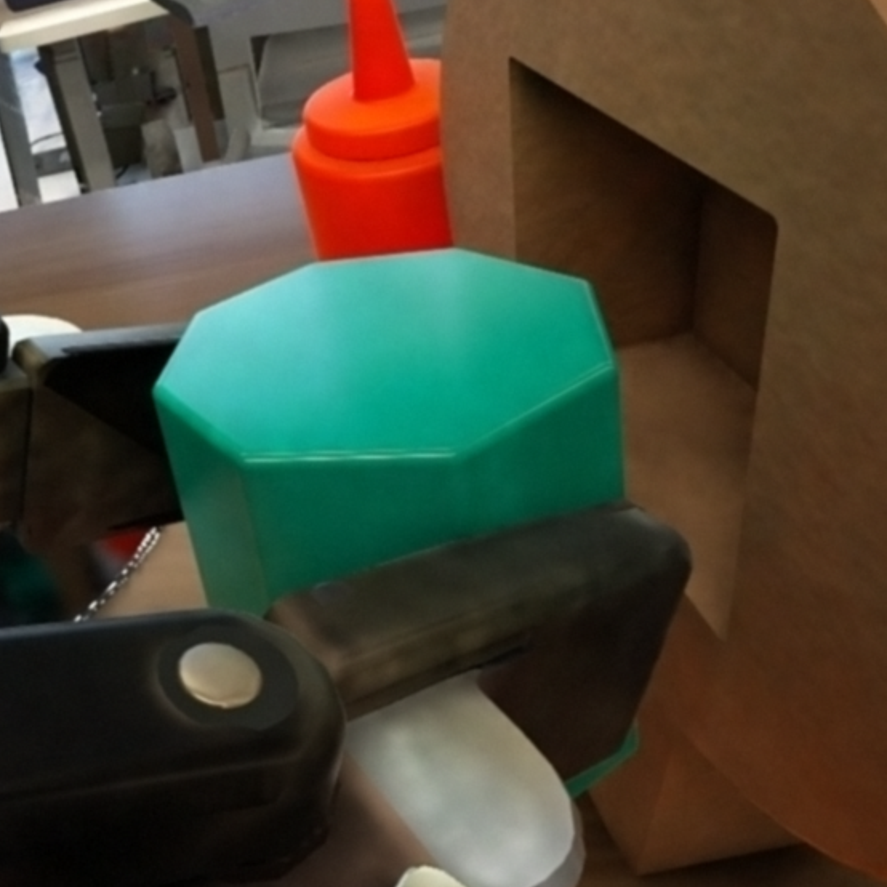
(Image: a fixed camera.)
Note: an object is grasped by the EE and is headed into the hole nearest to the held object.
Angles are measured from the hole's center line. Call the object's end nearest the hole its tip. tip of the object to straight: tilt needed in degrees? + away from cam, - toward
-23°

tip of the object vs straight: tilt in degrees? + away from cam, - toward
+23°

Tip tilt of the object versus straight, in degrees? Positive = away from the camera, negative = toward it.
+23°

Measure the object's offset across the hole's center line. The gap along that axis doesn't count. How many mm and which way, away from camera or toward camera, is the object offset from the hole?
6.7 mm away from the camera.

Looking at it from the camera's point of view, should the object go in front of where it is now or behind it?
front

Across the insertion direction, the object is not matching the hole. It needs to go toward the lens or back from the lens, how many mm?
Toward the lens, 6.7 mm.

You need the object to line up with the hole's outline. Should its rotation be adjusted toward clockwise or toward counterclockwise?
It should be adjusted toward clockwise.

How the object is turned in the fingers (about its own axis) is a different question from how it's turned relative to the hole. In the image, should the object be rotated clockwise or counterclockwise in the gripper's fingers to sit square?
clockwise

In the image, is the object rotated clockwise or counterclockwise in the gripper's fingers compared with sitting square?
counterclockwise

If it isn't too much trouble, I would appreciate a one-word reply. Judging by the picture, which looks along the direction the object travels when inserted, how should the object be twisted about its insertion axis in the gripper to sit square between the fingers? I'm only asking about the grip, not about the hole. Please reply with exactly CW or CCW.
CW

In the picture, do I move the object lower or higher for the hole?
Move it higher in the picture.

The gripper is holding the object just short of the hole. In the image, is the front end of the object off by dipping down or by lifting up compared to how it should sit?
up

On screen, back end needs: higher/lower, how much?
Higher, 14°
